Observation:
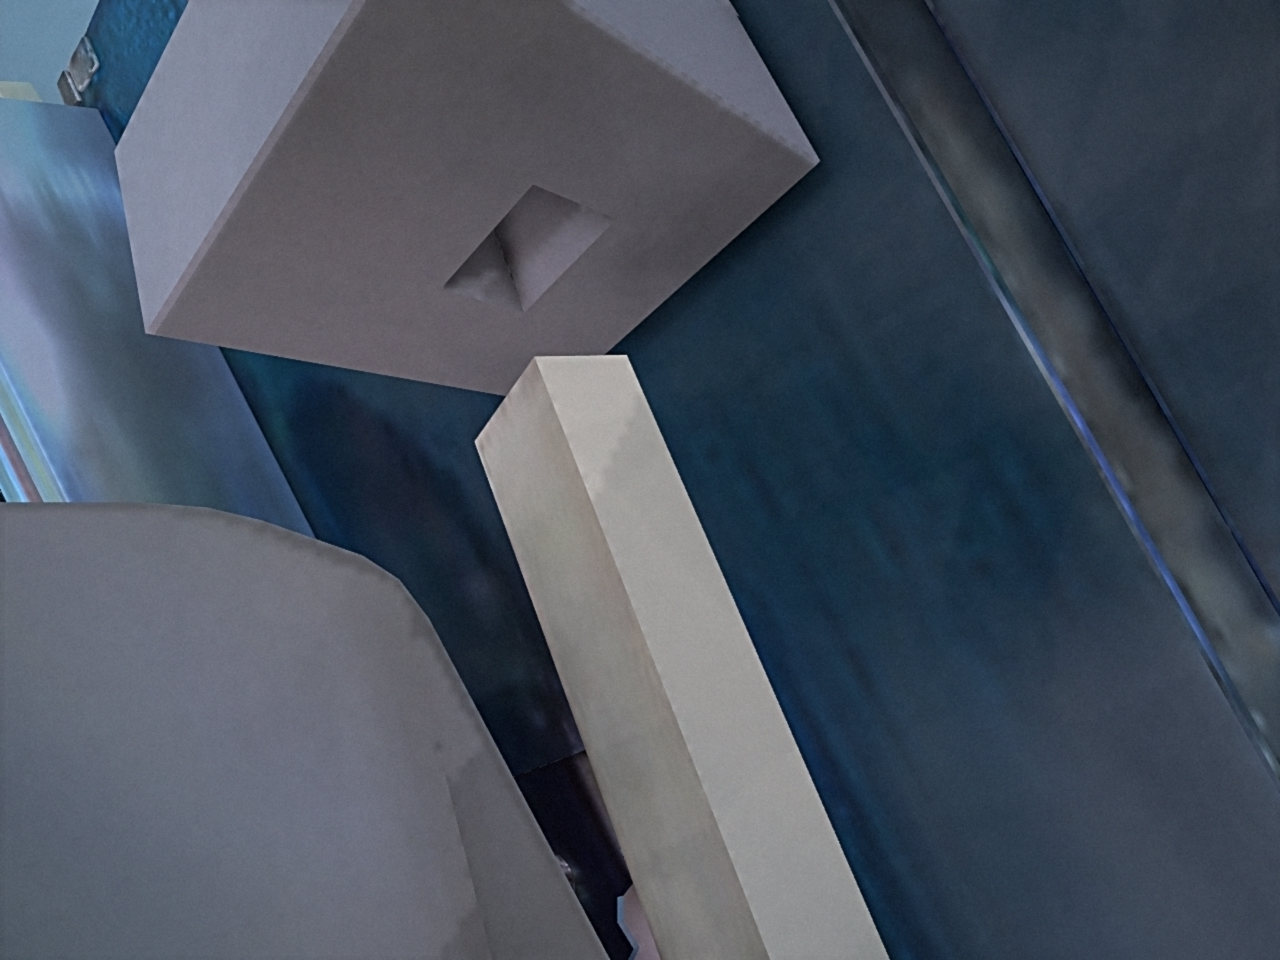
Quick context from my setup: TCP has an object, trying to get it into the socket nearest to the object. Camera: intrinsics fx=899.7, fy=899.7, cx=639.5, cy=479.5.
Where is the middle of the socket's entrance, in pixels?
[528, 254]
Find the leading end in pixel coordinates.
[548, 397]
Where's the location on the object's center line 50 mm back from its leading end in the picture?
[685, 746]
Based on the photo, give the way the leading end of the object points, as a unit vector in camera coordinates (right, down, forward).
[-0.36, -0.86, 0.35]
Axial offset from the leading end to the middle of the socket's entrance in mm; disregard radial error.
32.7 mm
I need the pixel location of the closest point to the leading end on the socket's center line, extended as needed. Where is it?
[592, 420]
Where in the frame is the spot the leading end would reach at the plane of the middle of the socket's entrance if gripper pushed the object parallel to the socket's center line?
[482, 219]
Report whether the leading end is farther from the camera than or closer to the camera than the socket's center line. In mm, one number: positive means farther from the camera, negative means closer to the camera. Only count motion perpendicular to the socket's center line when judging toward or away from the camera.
-11.5
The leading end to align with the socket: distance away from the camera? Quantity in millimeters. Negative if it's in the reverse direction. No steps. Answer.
11.5
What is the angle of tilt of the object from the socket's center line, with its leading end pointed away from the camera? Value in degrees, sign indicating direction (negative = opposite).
-1
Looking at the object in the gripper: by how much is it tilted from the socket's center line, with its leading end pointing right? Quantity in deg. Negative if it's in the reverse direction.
-1
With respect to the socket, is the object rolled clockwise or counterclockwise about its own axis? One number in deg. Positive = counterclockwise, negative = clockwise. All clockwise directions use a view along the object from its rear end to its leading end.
15
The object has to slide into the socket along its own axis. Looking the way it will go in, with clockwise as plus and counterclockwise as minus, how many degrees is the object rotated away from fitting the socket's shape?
-15°
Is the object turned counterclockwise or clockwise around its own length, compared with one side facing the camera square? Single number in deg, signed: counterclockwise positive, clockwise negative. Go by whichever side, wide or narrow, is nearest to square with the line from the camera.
-35
